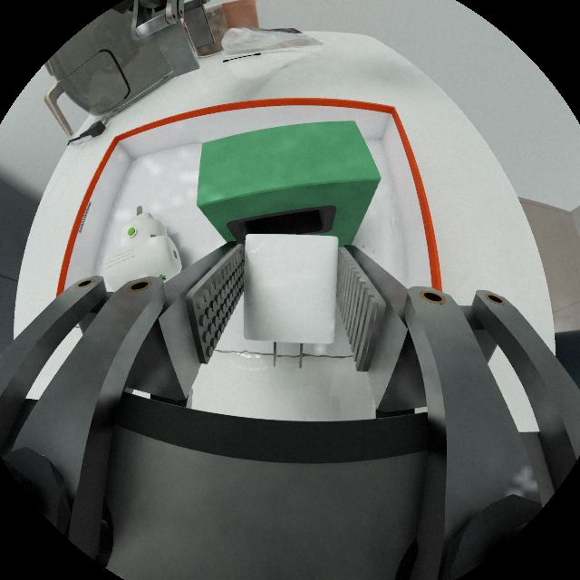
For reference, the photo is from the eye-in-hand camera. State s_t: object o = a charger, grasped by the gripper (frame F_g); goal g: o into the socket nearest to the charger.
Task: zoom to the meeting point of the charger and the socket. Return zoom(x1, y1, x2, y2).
zoom(160, 140, 460, 440)
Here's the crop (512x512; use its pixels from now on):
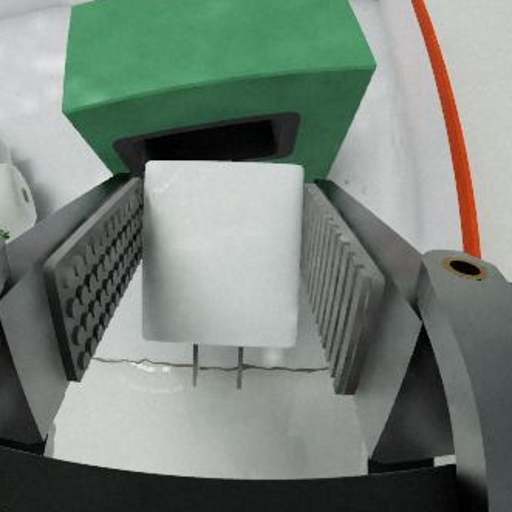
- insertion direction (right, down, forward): [-0.14, -0.97, 0.21]

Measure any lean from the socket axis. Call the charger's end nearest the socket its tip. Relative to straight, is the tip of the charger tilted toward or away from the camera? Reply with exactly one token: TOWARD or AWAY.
TOWARD

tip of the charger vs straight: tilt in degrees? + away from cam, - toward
-15°

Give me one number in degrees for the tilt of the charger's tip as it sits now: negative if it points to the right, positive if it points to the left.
-10°

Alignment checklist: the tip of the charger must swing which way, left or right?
left
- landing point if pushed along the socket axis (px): (221, 140)
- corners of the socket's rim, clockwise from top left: (129, 142), (282, 117), (277, 155), (149, 175)
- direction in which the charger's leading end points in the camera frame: [0.04, -1.00, -0.06]

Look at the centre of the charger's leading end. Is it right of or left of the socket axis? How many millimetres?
right, 3.7 mm

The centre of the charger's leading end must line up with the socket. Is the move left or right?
left
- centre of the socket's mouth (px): (209, 148)
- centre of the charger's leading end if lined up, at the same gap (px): (213, 174)
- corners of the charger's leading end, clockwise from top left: (143, 159), (305, 164), (294, 176), (160, 172)

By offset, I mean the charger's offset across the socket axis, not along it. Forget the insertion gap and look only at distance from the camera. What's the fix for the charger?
Move it away from the camera.

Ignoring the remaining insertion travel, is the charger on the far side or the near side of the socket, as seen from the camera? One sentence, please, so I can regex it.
It is on the near side.
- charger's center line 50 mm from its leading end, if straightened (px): (252, 350)
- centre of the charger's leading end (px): (225, 167)

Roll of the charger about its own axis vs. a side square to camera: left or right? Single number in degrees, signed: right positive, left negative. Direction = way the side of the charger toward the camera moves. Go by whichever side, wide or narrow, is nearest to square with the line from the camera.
-3
